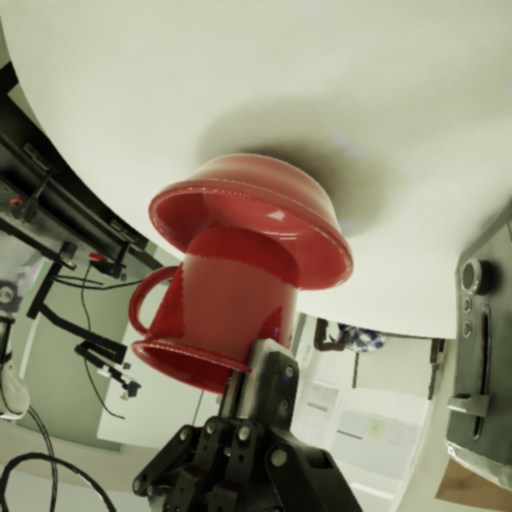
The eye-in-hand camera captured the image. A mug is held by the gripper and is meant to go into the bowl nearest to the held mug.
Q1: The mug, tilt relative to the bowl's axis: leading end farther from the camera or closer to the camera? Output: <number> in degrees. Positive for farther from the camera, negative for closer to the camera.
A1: 19
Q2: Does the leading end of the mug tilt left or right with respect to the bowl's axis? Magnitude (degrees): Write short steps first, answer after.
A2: Leading end at (243, 266)
50 mm back along its center line: (223, 330)
If it were straight, that would be at (221, 335)
The difference has a component of 0.5 px right
At about 1.59 px/mm, that's 0.5 / 1.59 = 0.3 mm
Its back end leans asin(0.3 / 50) = 0° that way
So: 0°
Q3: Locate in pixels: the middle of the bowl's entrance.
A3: (246, 254)
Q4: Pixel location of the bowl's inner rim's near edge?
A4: (261, 204)
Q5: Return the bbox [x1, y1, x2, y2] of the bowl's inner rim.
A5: [153, 193, 347, 289]
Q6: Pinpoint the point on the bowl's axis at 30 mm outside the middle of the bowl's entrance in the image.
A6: (234, 290)
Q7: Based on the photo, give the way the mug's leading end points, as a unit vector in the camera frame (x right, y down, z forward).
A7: [0.21, -0.75, 0.63]
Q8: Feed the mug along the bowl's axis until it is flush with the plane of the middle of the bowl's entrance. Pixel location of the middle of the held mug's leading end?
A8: (249, 247)
